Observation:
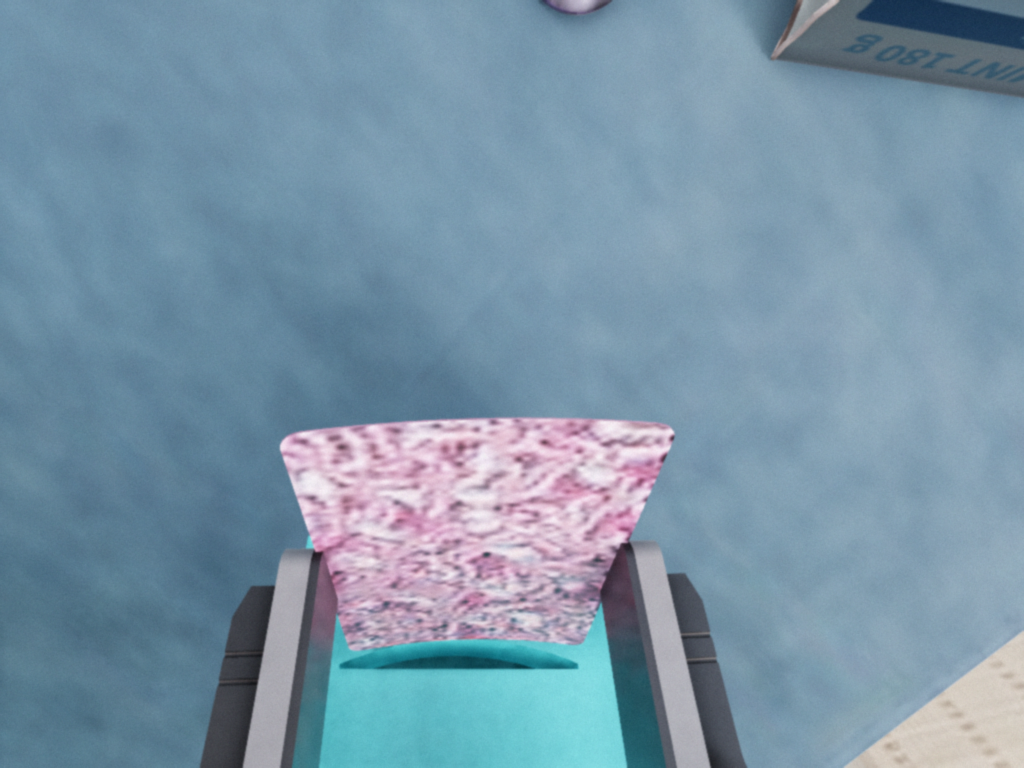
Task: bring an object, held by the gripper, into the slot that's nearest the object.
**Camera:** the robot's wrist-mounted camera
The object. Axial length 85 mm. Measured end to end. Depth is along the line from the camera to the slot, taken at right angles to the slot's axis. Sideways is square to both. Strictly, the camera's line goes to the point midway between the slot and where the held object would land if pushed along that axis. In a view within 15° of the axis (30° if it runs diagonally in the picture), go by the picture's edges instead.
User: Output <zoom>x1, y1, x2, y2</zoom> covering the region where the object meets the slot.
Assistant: <zoom>170, 228, 710, 768</zoom>
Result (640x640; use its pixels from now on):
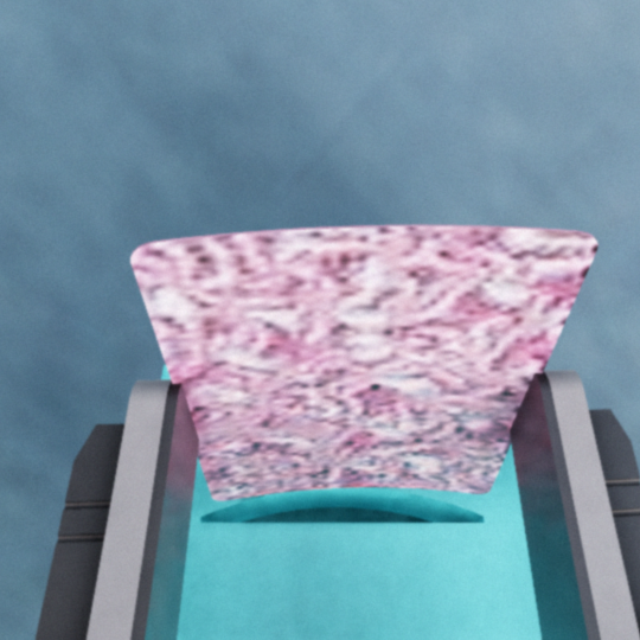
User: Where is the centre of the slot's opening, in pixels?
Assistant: (347, 504)
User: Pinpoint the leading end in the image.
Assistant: (353, 492)
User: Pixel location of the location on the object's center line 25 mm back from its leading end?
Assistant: (357, 442)
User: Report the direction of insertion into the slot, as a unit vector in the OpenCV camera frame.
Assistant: [-0.19, 0.64, 0.74]
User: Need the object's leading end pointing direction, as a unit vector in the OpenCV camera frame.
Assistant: [-0.08, 0.67, 0.74]
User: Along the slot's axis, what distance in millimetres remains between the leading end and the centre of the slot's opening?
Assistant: 9.0 mm
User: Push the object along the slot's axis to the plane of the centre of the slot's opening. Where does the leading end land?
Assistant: (347, 506)
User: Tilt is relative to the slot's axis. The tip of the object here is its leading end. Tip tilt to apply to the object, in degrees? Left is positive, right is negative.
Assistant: +6°
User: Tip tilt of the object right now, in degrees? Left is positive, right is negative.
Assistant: -6°
